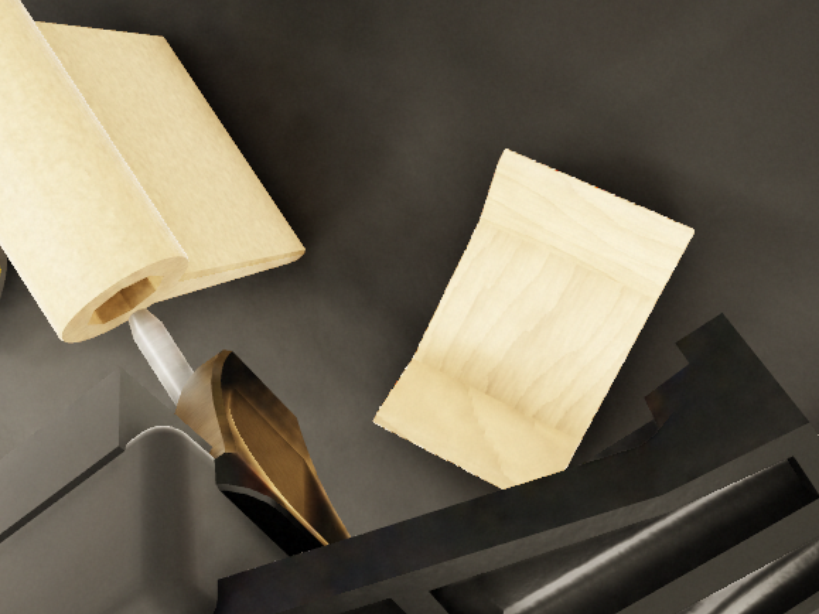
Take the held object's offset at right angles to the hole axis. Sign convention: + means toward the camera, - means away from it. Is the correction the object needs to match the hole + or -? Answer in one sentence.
The correction is +.
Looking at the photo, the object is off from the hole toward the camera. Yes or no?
No
